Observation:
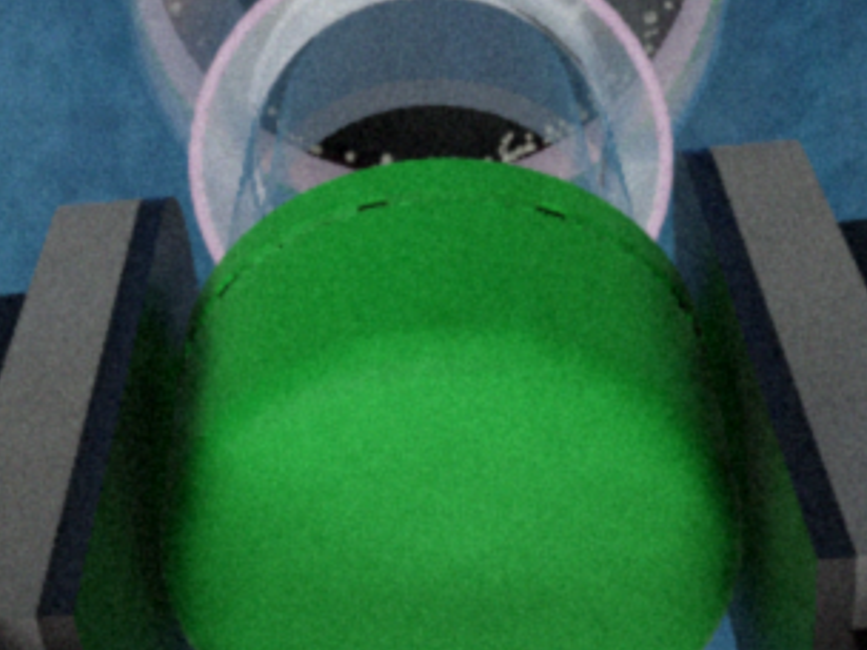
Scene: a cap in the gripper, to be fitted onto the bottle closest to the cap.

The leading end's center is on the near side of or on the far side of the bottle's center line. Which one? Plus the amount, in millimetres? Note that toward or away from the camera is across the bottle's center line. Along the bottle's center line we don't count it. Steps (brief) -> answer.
Leading end at [442, 382], bottle at [432, 277]
Gap along the axis ≈ 4.1 mm
Pushed straight on, it lands at [441, 349]
Its miss has a component of 72.7 px to the far side
Scale that way ≈ 14.86 px/mm
Offset = 72.7 / 14.86 = 4.9 mm
=> 4.9 mm to the far side
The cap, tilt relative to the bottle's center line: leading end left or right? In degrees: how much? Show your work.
Leading end at [442, 382]
10 mm back along its center line: [447, 496]
If it were straight, that would be at [445, 472]
The difference has a component of 1.5 px right
At about 18.69 px/mm, that's 1.5 / 18.69 = 0.1 mm
Its tail end leans asin(0.1 / 10) = 1° that way, so its leading end points left
=> 1° left
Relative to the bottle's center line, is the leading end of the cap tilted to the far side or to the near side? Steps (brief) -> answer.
If it were straight, the cap would be seen about 29° from end-on
It's seen about 38° from end-on
Its tail end leans 38 - 29 = 9° to the far side, so its leading end points to the near side
=> Near side
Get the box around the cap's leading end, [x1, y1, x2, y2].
[181, 156, 704, 572]
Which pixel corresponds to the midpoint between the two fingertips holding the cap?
[441, 361]
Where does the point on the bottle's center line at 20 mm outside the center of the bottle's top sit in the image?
[437, 451]
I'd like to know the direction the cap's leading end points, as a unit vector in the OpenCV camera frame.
[0.01, -0.55, 0.83]
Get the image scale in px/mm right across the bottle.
16.8
